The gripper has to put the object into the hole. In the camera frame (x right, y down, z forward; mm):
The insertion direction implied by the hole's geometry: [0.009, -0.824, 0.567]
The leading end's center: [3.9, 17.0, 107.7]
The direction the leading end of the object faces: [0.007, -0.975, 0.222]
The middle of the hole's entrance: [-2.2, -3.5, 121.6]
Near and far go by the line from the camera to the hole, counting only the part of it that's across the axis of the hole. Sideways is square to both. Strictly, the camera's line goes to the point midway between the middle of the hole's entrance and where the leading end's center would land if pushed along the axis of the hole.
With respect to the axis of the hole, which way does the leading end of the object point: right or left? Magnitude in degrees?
0°

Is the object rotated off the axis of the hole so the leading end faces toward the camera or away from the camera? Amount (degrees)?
toward, 22°

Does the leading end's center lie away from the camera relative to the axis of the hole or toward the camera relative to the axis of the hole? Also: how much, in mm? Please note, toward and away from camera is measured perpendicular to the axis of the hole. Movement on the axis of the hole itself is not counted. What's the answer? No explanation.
0 mm

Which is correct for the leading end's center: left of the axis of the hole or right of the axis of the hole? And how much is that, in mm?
right, 6 mm
